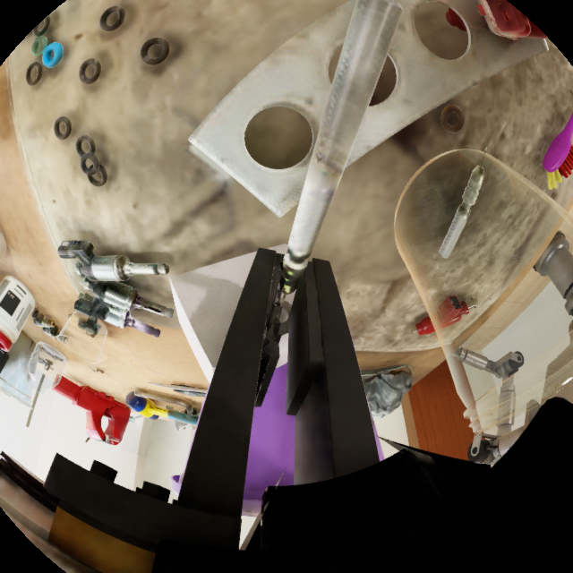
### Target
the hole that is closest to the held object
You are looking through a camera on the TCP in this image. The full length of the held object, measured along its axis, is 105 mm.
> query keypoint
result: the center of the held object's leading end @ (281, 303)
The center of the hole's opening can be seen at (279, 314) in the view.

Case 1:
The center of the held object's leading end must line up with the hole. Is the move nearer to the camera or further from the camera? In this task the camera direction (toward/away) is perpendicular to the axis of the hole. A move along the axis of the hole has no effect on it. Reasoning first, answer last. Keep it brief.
Leading end at (281, 303), hole at (279, 314)
Gap along the axis ≈ 2.2 mm
Pushed straight in, it lands at (280, 306)
Its miss has a component of 8.2 px further from the camera
Scale that way ≈ 1.79 px/mm
Offset = 8.2 / 1.79 = 4.6 mm
=> Nearer
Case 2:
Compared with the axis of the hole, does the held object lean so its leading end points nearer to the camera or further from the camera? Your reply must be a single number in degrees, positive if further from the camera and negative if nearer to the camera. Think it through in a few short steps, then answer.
If it were straight, the held object would be seen about 41° from end-on
It's seen about 27° from end-on
Its tail end leans 41 - 27 = 14° nearer to the camera, so its leading end points further from the camera
=> 14
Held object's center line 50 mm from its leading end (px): (309, 221)
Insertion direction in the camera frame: [-0.19, 0.68, 0.71]
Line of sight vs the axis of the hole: 38 deg
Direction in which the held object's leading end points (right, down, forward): [-0.16, 0.49, 0.85]
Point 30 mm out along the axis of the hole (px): (293, 262)
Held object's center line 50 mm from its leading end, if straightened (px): (311, 198)
